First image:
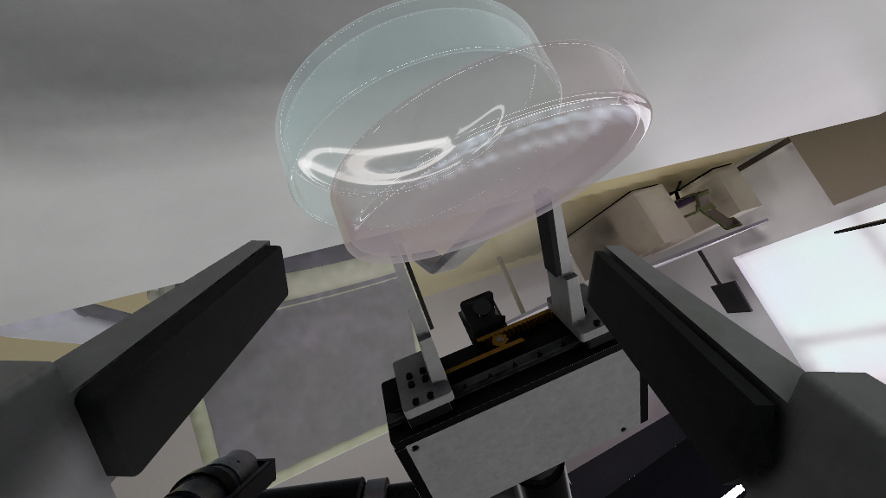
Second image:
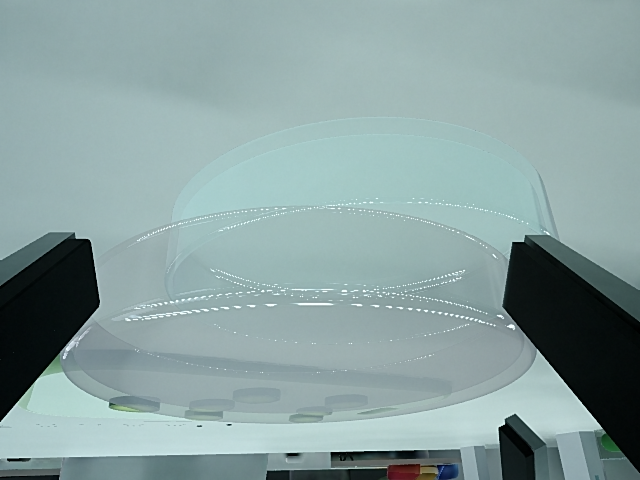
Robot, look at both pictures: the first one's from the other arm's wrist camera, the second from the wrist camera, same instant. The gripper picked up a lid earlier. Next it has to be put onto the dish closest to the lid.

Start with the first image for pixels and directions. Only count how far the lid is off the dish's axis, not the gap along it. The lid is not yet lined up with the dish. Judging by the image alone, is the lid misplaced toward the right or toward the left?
Toward the right
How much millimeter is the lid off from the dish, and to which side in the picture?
14.8 mm to the right
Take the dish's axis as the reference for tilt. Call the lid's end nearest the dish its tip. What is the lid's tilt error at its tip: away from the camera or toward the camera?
The tip is off by 3° toward the camera.
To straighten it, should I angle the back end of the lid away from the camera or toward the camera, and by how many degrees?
Toward the camera, 3 degrees
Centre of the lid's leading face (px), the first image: (477, 163)
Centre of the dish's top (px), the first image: (433, 164)
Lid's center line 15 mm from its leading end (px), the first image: (494, 199)
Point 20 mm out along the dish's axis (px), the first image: (453, 212)
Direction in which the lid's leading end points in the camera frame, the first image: [-0.36, -0.91, 0.22]
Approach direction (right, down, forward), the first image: [-0.35, -0.89, 0.27]
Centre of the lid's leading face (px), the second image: (302, 319)
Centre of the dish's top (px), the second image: (360, 297)
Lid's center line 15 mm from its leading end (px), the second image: (303, 378)
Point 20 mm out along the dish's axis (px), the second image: (365, 375)
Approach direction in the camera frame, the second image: [-0.03, -0.89, 0.44]
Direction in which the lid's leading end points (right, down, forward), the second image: [-0.03, -0.87, 0.50]
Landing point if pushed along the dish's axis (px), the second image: (302, 299)
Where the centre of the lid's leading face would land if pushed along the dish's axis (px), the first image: (472, 150)
